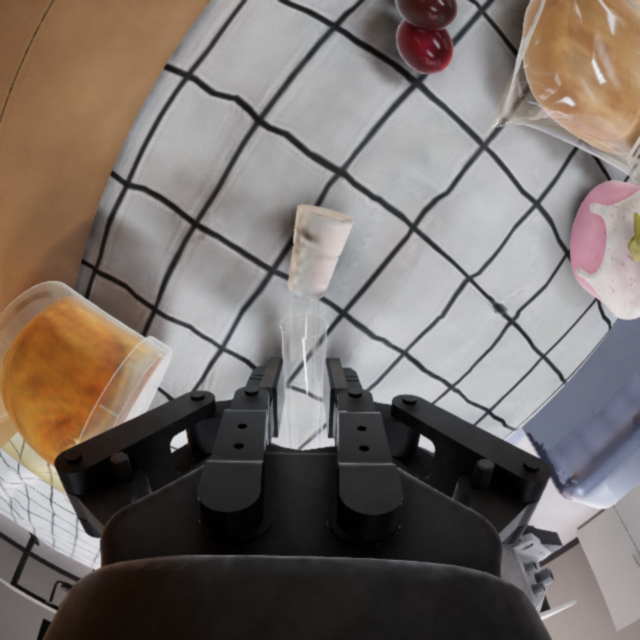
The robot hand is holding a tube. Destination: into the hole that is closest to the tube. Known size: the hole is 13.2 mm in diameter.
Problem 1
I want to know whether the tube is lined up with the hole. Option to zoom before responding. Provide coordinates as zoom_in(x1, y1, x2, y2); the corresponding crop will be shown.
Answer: zoom_in(230, 250, 380, 400)
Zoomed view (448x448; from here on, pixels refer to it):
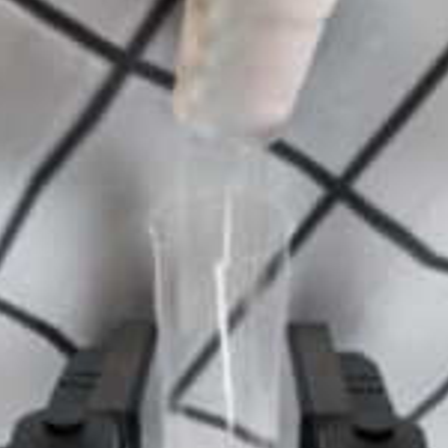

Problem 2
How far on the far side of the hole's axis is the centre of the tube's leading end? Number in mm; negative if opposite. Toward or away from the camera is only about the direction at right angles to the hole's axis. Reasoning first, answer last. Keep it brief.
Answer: Leading end at (222, 139), hole at (226, 122)
Gap along the axis ≈ 3.7 mm
Pushed straight in, it lands at (228, 114)
Its miss has a component of 7.8 px away from the camera
Scale that way ≈ 2.78 px/mm
Offset = 7.8 / 2.78 = 2.8 mm
So: 2.8

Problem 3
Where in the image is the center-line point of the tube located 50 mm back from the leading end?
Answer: (222, 427)

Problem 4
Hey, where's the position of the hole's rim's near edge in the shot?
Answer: (222, 141)
